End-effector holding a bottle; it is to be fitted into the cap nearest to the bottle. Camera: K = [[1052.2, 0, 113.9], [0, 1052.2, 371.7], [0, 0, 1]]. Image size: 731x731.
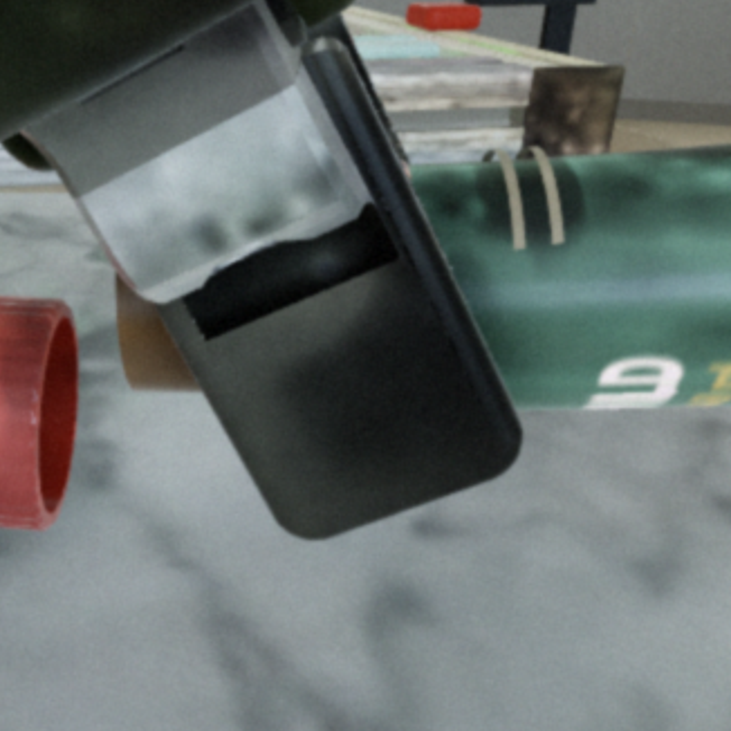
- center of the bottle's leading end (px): (131, 297)
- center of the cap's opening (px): (58, 414)
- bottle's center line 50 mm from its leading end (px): (674, 275)
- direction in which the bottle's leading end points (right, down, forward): [-0.98, 0.03, 0.18]
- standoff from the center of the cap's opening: 7 mm
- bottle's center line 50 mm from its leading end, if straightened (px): (664, 323)
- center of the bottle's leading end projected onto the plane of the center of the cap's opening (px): (61, 293)
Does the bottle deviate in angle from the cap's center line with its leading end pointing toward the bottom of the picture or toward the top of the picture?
down
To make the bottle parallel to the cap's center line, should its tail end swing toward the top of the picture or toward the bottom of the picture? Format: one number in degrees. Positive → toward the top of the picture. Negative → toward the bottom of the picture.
-5
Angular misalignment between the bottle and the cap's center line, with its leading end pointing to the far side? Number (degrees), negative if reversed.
3
